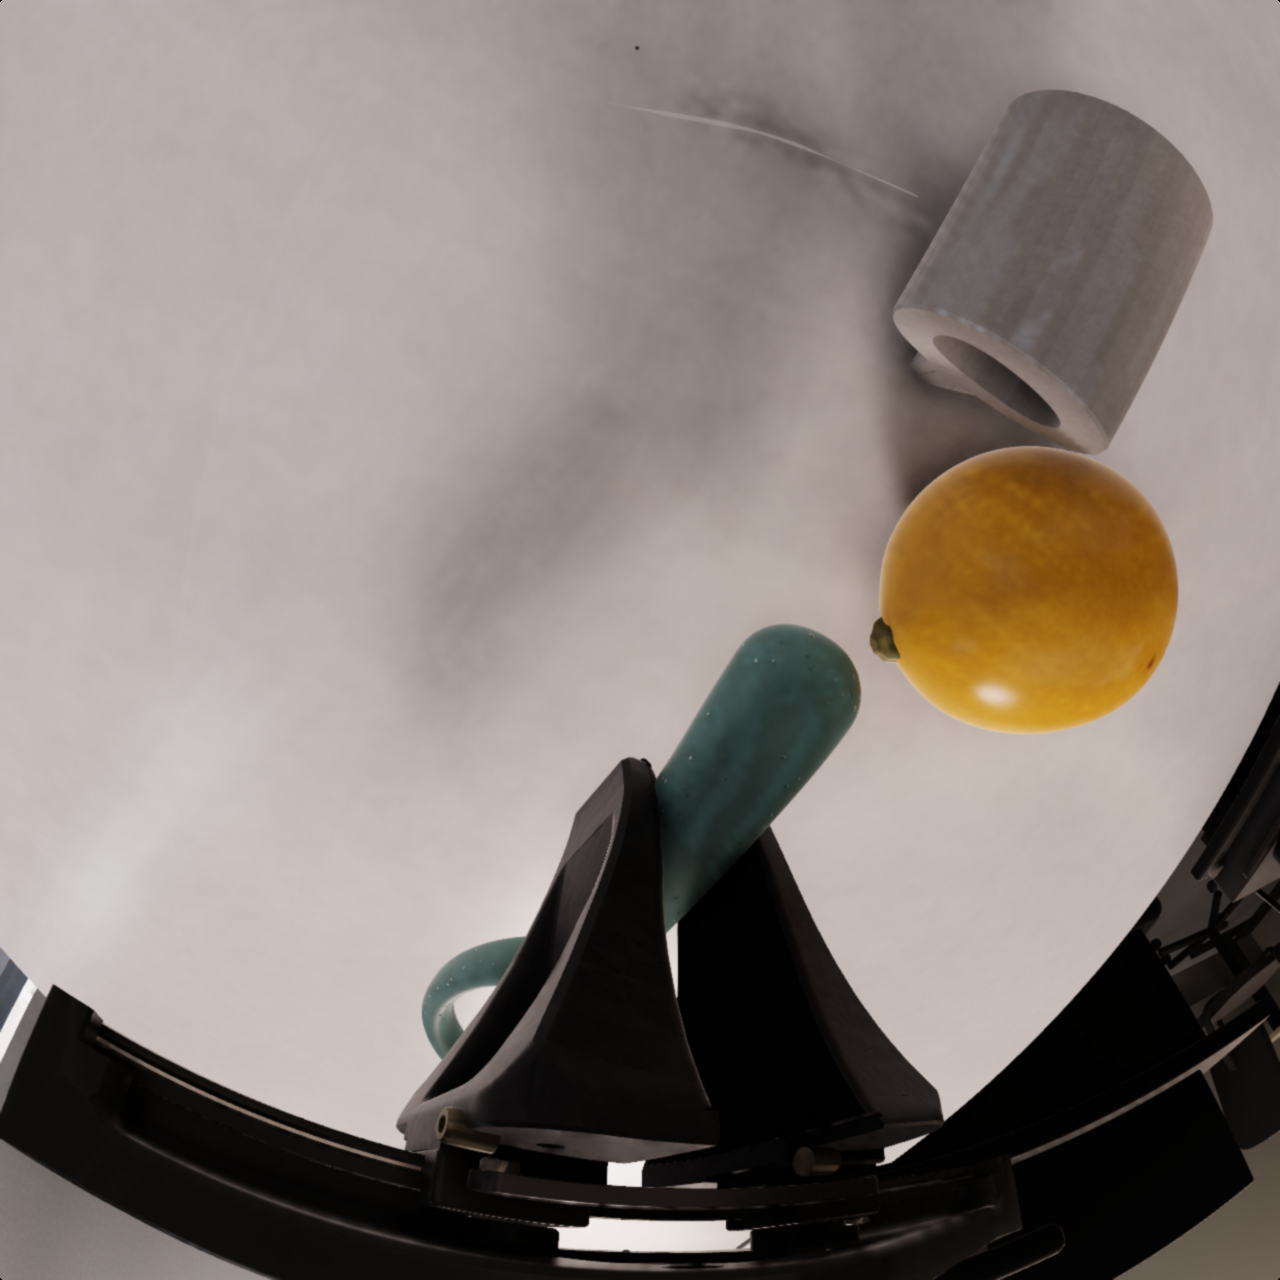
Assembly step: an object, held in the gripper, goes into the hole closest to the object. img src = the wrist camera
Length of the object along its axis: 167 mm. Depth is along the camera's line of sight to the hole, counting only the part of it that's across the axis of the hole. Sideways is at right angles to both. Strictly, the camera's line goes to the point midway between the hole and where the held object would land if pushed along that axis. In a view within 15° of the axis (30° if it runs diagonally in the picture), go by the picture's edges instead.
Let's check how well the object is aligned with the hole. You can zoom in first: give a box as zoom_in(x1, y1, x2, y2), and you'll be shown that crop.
zoom_in(400, 320, 1160, 1080)
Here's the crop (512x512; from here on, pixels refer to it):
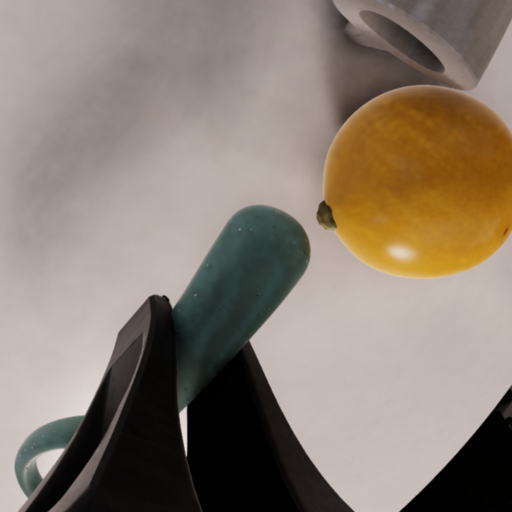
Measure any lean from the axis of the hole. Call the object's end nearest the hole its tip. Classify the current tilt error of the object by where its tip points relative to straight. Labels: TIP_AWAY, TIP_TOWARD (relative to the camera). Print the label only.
TIP_AWAY
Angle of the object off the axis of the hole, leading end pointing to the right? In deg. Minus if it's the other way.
1
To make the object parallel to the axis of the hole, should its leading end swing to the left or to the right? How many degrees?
1° left
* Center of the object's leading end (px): (290, 215)
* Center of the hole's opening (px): (403, 41)
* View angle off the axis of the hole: 76°
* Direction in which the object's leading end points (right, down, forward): [0.51, -0.79, -0.33]
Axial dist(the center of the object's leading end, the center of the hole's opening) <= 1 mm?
No
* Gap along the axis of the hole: 51.5 mm
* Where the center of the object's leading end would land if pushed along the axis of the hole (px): (402, 38)
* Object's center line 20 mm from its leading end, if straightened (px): (246, 276)
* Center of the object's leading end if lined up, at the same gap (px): (293, 214)
